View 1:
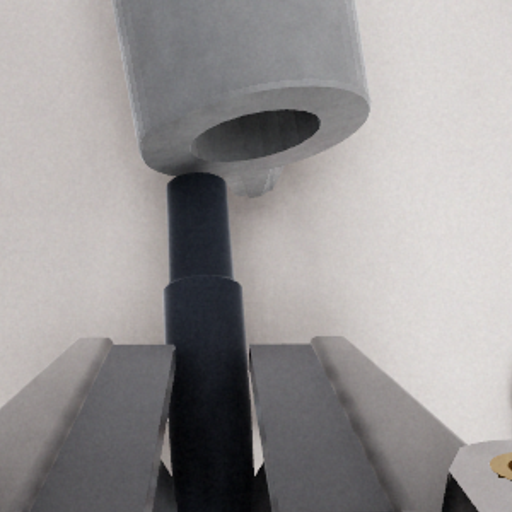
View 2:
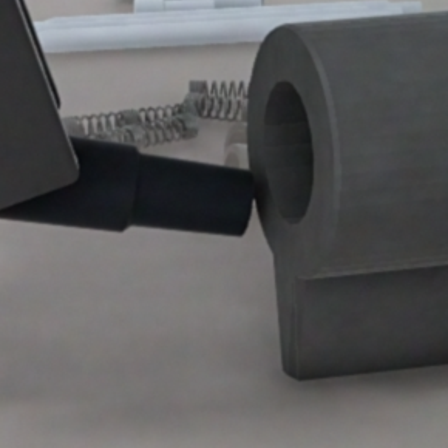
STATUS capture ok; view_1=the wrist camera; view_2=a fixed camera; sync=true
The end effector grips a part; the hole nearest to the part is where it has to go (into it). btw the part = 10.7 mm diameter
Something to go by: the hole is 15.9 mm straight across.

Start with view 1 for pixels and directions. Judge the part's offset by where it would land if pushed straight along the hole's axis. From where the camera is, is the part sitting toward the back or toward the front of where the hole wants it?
back
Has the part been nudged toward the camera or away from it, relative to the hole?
Away from it
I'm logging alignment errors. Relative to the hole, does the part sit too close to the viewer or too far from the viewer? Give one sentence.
It sits too far from the viewer.
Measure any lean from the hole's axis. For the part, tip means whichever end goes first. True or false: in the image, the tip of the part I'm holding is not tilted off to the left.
True
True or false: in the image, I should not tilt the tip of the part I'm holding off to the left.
False
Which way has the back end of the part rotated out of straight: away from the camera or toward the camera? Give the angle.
Toward the camera, 11°
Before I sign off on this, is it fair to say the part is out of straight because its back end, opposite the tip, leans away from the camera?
No
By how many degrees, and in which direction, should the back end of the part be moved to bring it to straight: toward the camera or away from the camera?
11°, away from the camera
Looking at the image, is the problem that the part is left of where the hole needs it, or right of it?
It's left of it.
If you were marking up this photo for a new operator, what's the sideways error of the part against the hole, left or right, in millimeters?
Left, 8.3 mm
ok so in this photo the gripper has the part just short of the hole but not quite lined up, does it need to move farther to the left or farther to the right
farther to the right
